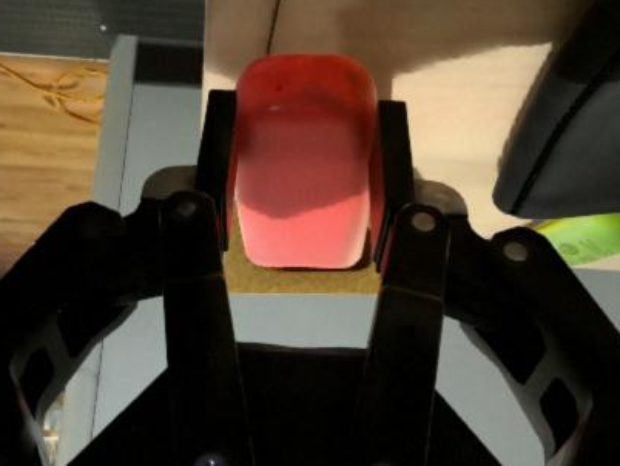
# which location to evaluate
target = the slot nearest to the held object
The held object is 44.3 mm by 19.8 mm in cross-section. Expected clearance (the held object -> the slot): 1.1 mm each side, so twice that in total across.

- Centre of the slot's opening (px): (314, 245)
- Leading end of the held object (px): (304, 246)
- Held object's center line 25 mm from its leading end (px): (304, 221)
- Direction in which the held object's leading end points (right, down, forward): [0.03, 0.39, 0.92]
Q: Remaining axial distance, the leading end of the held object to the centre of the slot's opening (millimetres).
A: Can't tell exactly from nearly end-on: about 0 to 18 mm. A look from the side would settle it.
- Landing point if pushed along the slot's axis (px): (305, 246)
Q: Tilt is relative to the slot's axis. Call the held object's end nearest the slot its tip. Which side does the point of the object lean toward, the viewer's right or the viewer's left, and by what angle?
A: The viewer's left, 4°
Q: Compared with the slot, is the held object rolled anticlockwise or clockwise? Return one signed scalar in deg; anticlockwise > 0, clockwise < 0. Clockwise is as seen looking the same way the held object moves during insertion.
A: 0
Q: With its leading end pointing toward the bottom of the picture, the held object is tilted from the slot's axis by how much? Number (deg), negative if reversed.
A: 20
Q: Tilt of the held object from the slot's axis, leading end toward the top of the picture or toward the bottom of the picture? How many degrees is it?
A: 20° down
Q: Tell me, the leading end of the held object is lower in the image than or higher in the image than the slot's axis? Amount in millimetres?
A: 0 mm
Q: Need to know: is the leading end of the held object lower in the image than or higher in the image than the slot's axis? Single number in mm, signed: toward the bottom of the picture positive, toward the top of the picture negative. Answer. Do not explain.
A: 0
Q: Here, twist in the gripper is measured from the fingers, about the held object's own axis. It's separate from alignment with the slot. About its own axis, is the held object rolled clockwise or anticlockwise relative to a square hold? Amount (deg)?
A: 1° anticlockwise
